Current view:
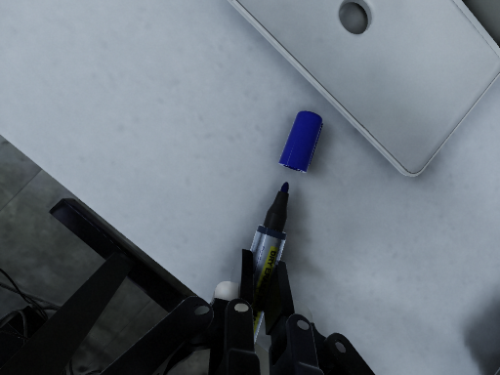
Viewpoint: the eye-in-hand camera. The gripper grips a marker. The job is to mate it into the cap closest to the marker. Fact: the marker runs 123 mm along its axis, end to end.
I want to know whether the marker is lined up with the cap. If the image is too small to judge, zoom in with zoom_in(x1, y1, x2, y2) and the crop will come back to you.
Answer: zoom_in(230, 110, 330, 210)
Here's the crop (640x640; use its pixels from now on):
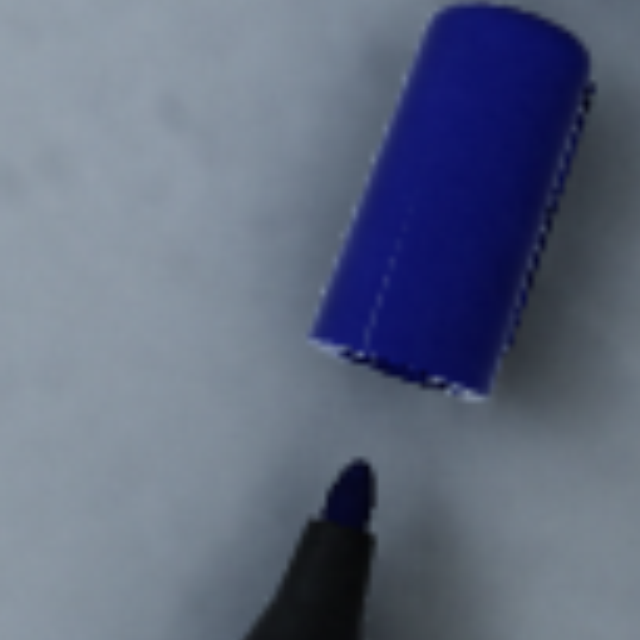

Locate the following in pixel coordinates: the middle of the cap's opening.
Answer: (395, 370)

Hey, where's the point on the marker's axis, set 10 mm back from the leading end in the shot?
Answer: (333, 558)

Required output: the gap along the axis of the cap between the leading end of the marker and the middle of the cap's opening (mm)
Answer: 9.1

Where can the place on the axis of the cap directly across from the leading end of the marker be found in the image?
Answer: (364, 459)

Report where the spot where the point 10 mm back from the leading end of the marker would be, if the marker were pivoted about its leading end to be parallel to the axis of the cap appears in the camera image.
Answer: (329, 557)

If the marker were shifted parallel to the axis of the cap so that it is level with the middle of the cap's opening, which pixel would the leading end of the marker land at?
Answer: (394, 369)

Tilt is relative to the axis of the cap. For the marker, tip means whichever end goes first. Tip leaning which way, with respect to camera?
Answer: Away from the camera.

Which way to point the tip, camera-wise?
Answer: Toward the camera.

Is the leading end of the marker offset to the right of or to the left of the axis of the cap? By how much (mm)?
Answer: 0.1 mm left
